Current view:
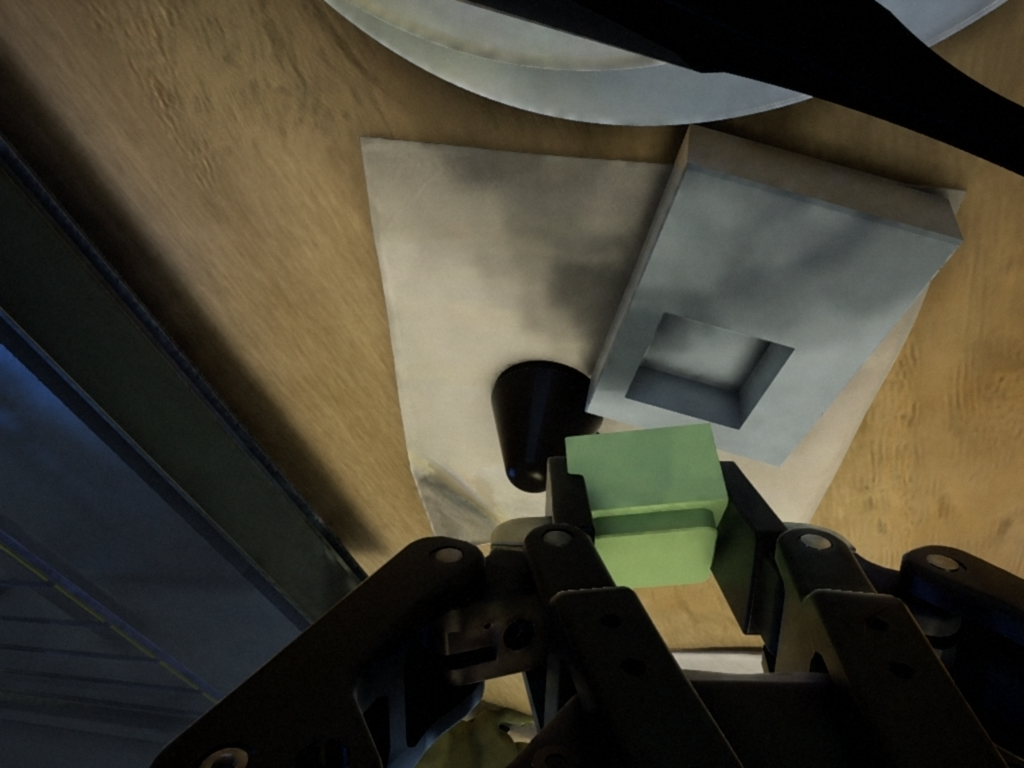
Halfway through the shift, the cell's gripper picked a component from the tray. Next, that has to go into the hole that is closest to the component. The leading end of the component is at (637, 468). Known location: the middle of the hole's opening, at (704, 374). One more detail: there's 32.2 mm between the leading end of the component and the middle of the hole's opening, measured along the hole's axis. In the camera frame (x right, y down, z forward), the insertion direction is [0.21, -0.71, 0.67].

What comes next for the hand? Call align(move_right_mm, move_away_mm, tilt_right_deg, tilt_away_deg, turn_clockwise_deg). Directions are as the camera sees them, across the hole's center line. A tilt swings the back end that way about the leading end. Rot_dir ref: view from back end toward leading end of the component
align(14.4, -0.9, -13, -5, 18)
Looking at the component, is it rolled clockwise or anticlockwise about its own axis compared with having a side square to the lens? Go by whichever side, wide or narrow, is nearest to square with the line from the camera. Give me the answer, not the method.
Clockwise
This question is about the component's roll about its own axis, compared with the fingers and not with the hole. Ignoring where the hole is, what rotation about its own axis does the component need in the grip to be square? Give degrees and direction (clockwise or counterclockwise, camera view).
9° clockwise
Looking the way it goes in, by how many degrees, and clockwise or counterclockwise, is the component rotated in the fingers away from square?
It's rotated 9° counterclockwise away from square.
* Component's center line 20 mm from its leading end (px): (649, 545)
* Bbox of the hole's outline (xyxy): [624, 311, 795, 430]
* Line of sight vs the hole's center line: 45°
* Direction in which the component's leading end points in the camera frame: [-0.02, -0.77, 0.64]
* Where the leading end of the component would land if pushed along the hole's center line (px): (648, 373)
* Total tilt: 13°
